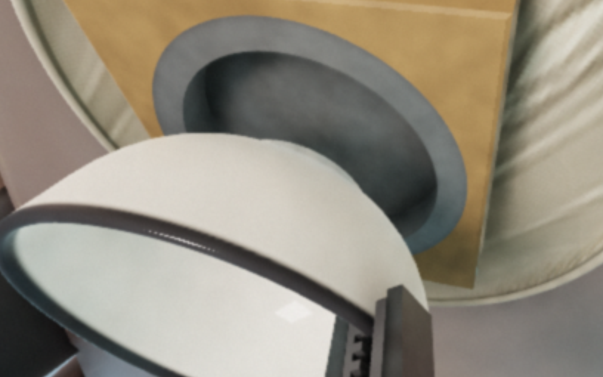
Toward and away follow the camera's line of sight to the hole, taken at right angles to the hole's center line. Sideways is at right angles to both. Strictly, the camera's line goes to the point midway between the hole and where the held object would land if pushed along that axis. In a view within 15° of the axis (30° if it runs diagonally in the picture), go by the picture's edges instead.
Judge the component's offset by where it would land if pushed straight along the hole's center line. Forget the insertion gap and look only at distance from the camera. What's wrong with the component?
Too far from the camera.

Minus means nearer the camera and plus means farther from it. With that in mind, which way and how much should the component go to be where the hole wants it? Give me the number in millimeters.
-13.0 mm
